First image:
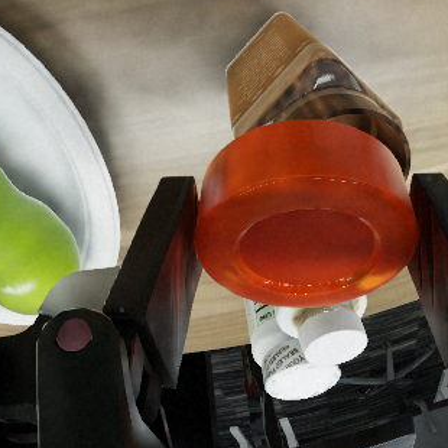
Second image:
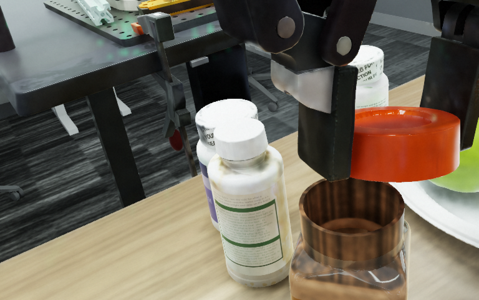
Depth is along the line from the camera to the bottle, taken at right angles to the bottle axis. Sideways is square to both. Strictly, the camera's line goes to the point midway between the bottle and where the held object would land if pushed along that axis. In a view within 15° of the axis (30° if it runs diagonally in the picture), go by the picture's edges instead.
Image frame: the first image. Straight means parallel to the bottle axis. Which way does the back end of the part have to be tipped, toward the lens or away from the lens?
Toward the lens
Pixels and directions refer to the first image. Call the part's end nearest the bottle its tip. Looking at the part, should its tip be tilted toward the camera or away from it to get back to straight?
away
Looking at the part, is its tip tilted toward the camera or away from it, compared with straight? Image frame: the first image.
toward
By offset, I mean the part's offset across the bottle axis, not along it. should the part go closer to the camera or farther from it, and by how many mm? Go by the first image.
farther from the camera, 9.2 mm
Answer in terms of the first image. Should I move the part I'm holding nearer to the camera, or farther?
I should move it farther.
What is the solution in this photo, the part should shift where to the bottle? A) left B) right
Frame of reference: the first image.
B
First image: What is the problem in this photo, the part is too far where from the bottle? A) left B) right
A
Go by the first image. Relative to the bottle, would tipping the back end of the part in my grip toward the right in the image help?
Yes
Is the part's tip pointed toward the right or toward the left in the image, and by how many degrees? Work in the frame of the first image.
Toward the right, 12.8°
